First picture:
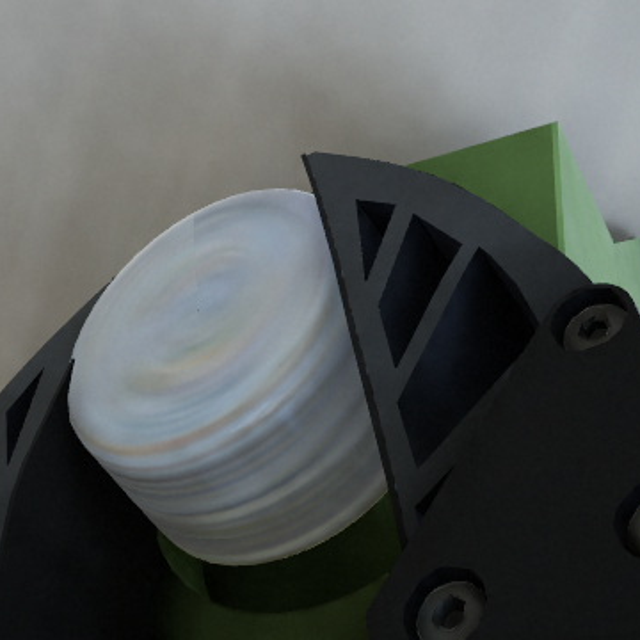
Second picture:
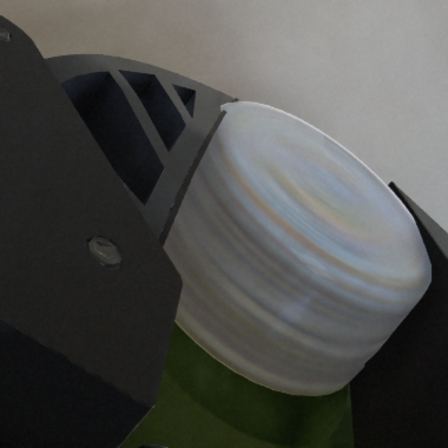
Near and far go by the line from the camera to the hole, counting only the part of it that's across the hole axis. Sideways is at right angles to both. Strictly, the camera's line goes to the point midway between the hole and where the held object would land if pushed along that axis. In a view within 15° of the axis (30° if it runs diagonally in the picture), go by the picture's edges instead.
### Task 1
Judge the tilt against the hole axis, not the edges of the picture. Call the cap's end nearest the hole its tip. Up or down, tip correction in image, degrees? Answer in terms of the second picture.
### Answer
Up 5°

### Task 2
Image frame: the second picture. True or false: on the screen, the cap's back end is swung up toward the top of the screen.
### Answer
True

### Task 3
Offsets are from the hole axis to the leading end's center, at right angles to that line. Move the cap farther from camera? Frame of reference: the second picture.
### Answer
No

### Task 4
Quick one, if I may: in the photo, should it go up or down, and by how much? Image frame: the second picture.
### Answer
Down, 1.5 mm
